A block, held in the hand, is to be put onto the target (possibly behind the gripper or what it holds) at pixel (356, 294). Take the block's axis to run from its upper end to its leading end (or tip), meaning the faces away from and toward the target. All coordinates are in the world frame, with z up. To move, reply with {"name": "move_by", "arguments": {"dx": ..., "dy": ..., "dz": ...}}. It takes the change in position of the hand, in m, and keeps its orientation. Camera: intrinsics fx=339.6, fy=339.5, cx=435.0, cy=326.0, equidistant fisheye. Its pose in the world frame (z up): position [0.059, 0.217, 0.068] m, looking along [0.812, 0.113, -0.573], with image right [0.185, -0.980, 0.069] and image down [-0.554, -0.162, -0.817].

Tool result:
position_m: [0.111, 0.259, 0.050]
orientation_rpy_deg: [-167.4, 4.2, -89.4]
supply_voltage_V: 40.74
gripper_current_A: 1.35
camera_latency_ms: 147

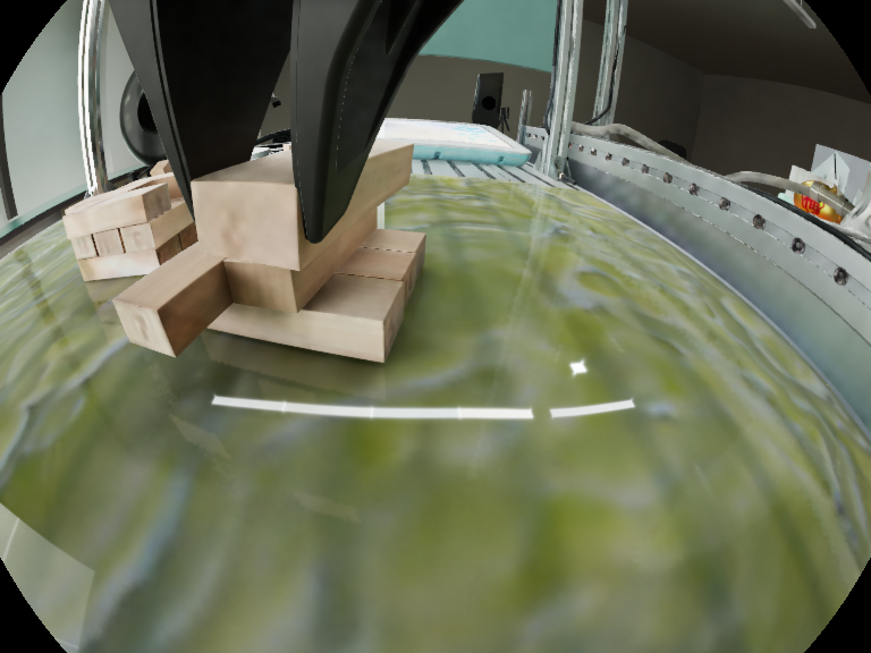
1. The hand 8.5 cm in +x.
{"name": "move_by", "arguments": {"dx": 0.085, "dy": 0.000, "dz": 0.000}}

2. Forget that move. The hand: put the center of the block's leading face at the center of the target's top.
{"name": "move_by", "arguments": {"dx": 0.002, "dy": -0.005, "dz": -0.028}}

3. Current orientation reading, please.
[-167.4, 4.2, -89.4]
